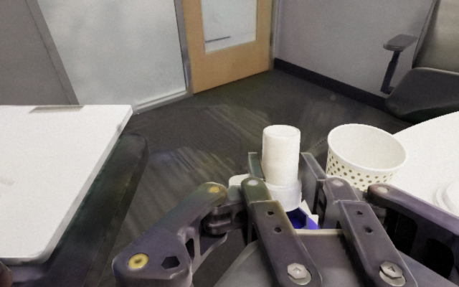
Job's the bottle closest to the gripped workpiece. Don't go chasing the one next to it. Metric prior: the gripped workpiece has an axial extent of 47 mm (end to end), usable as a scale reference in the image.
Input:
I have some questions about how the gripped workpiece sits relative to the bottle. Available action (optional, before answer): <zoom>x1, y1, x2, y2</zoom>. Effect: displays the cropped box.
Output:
<zoom>170, 100, 340, 270</zoom>
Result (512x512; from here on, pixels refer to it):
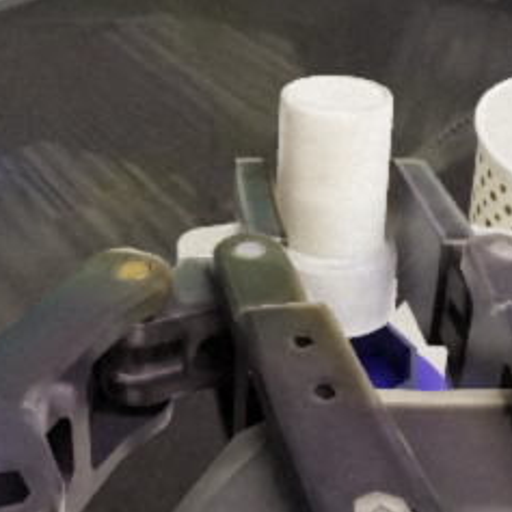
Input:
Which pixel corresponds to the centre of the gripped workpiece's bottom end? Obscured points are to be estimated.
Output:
(325, 298)
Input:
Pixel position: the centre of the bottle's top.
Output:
(367, 356)
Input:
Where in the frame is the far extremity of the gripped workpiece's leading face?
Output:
(333, 263)
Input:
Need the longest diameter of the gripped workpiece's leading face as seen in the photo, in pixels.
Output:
137 px
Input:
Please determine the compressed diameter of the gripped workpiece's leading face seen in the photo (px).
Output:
76 px
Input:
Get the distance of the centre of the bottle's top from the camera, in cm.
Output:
19.1 cm
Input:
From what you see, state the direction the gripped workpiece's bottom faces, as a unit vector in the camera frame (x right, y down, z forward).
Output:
[0.02, 0.92, 0.38]
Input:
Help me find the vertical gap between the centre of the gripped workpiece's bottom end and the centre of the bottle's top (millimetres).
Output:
16 mm
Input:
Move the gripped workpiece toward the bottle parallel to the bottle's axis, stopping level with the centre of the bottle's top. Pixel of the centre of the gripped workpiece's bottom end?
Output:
(320, 345)
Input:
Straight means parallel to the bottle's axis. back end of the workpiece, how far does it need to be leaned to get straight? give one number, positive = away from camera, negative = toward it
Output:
-13°
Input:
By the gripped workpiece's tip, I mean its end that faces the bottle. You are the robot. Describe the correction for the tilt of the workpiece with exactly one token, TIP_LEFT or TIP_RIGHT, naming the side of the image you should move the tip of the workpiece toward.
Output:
TIP_LEFT
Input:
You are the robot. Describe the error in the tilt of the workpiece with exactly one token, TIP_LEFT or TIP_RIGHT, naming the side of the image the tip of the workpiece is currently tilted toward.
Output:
TIP_RIGHT
